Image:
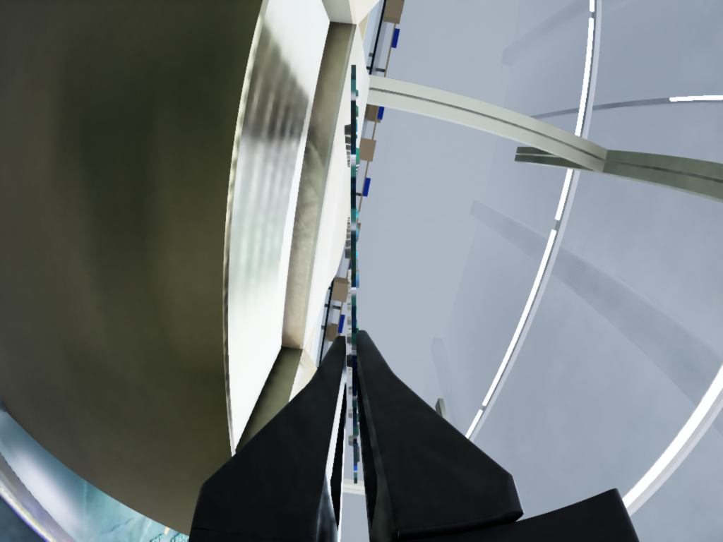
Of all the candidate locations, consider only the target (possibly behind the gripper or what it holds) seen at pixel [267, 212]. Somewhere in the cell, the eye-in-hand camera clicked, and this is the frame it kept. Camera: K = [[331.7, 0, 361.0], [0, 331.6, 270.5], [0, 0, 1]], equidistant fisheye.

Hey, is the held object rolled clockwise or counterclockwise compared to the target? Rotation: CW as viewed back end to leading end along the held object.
Clockwise

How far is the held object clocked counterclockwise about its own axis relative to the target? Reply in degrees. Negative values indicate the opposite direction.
-6.8

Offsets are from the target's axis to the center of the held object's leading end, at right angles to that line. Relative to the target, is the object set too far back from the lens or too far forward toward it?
Too far forward toward the lens, 10 mm.

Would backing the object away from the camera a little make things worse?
No

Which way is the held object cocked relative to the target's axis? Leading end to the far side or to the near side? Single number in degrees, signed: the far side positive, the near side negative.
-1.4

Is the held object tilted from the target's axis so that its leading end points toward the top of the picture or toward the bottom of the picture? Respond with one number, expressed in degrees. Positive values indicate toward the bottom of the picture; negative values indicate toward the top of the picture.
+10.9

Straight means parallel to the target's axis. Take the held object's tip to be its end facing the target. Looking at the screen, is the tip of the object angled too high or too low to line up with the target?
Too low

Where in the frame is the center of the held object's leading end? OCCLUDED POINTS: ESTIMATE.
(347, 266)

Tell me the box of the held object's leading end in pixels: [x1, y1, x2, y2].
[344, 124, 348, 446]

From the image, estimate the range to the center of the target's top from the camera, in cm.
17.2 cm

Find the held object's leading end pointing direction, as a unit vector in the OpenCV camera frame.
[-1.00, 0.01, -0.03]

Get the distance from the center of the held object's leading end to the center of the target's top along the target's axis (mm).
45 mm

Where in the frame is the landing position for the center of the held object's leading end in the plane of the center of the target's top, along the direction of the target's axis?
(254, 249)
